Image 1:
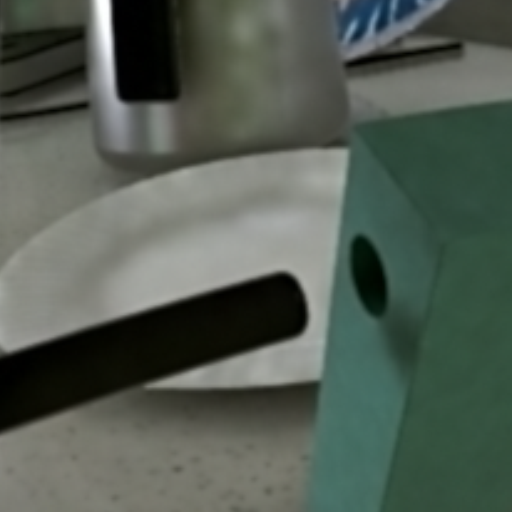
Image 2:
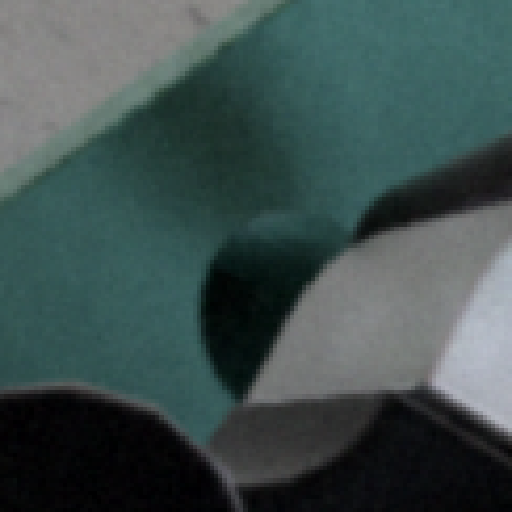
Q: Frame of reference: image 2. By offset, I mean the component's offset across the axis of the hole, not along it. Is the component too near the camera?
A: No
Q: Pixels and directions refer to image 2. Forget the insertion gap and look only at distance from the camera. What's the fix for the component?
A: Move it toward the camera.
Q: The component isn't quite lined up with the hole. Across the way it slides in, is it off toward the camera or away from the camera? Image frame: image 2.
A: away
